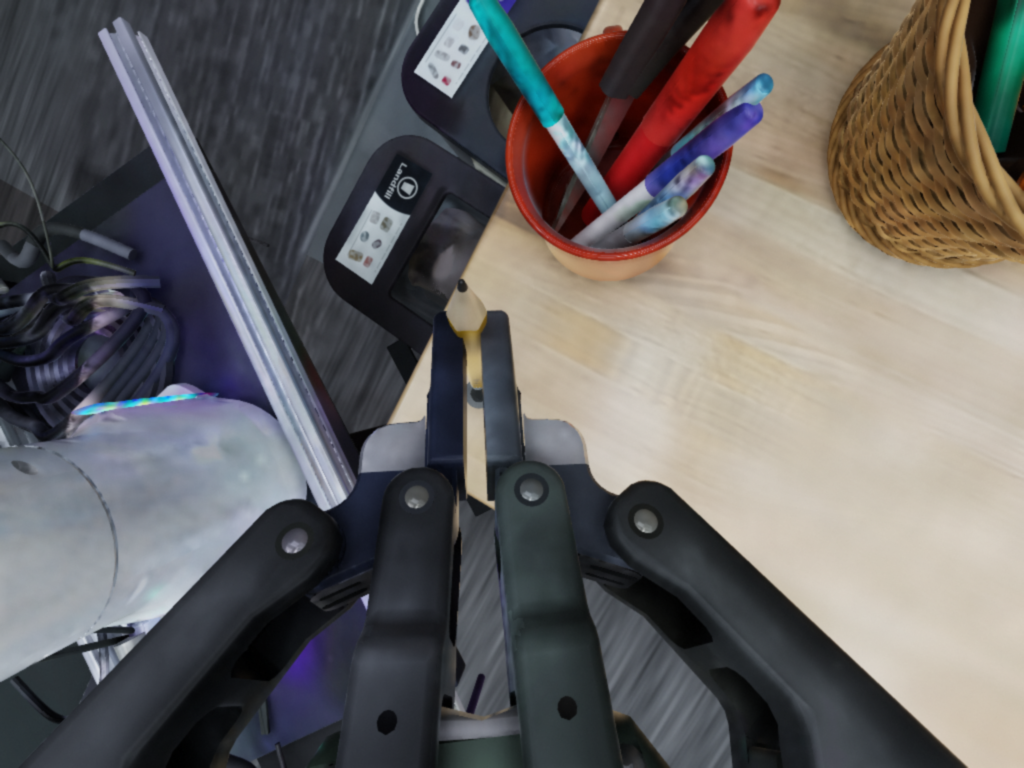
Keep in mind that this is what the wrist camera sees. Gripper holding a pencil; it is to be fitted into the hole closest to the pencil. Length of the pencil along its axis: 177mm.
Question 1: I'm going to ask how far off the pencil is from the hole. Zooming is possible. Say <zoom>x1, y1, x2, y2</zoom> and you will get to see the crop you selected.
<zoom>440, 330, 540, 430</zoom>
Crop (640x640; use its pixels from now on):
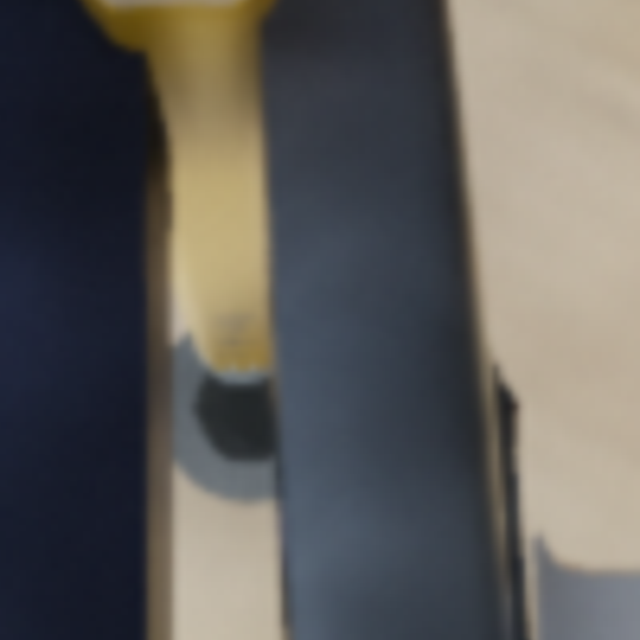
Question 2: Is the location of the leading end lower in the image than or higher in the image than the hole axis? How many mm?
6.0 mm higher
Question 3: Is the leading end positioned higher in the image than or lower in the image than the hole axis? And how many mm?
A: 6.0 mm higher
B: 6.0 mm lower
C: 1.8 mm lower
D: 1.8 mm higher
A
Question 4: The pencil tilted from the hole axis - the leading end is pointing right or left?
Left
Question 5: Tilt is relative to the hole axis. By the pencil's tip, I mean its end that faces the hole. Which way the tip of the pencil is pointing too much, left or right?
It points too much to the left.
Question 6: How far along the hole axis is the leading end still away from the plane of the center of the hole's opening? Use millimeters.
Hard to tell when looking along the axis: roughly 0 to 26 mm. A look from the side would help.
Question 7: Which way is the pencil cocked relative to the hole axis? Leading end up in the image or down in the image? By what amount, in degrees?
8° down
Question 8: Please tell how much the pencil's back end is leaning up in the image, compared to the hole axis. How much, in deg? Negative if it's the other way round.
8
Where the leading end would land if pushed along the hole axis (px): [261, 335]
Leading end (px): [242, 338]
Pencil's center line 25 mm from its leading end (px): [237, 308]
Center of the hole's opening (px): [248, 406]
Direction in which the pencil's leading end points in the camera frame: [-0.06, 0.09, 0.99]
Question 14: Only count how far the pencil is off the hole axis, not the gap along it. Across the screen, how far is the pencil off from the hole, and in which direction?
1.1 mm to the right
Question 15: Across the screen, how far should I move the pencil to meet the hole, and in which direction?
1.1 mm to the left
